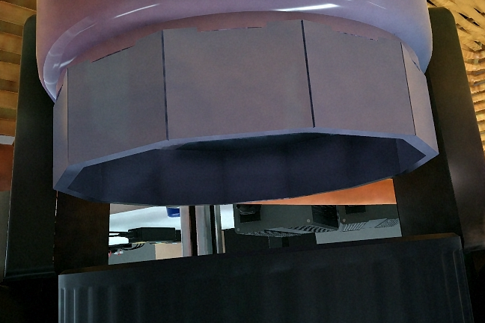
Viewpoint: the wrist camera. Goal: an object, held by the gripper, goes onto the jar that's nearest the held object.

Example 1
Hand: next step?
Move the object 0.7 mm left and 7.9 mm towards the camera. Then slide it straight on.

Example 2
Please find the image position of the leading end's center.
(264, 251)

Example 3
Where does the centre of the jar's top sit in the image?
(252, 180)

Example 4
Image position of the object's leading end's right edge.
(444, 234)

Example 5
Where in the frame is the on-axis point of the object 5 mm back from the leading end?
(267, 288)

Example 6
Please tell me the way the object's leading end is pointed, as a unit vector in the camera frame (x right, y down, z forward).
[-0.09, -0.98, 0.19]

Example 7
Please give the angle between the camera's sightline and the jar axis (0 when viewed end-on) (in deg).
80

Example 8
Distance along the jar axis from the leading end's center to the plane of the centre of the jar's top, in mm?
8.8 mm

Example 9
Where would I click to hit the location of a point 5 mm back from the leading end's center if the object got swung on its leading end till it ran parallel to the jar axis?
(268, 288)

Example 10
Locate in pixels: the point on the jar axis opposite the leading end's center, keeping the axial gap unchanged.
(258, 250)

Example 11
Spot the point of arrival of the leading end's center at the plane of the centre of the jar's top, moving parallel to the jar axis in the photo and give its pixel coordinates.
(258, 189)
